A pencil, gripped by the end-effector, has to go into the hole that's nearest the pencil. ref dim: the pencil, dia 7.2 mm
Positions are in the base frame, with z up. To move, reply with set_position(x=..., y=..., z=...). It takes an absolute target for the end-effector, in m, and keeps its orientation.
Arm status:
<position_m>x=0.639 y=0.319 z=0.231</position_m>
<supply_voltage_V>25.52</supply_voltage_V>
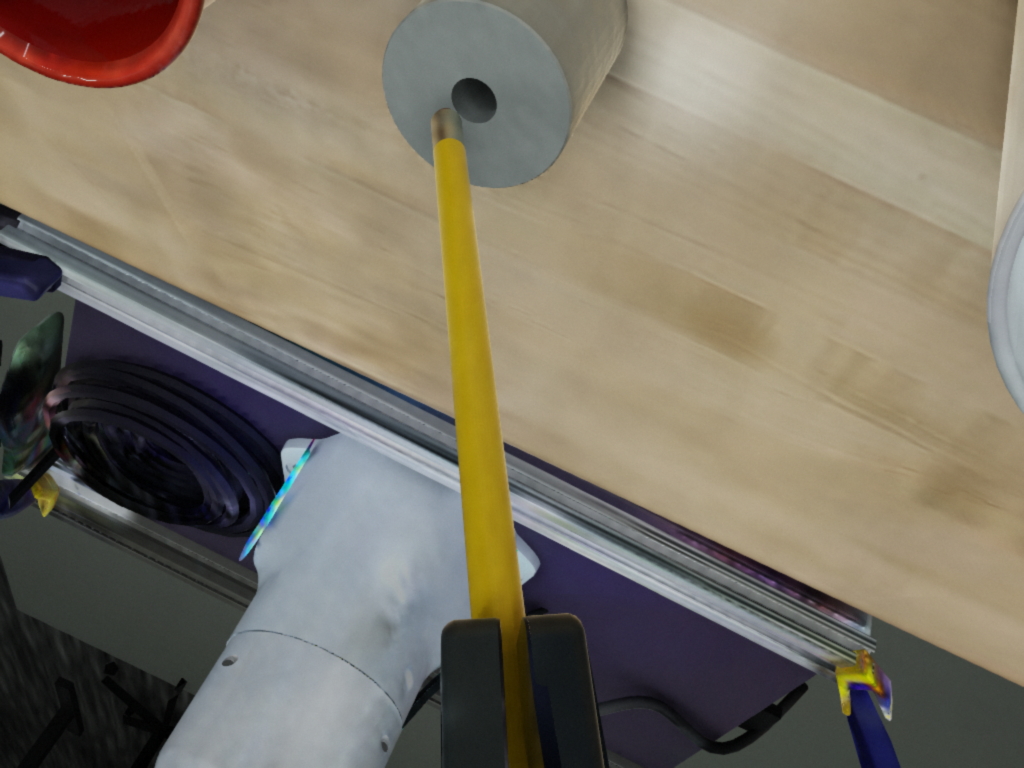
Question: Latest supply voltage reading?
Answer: 25.52 V

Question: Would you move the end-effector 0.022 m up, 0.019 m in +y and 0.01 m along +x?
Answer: set_position(x=0.649, y=0.338, z=0.253)
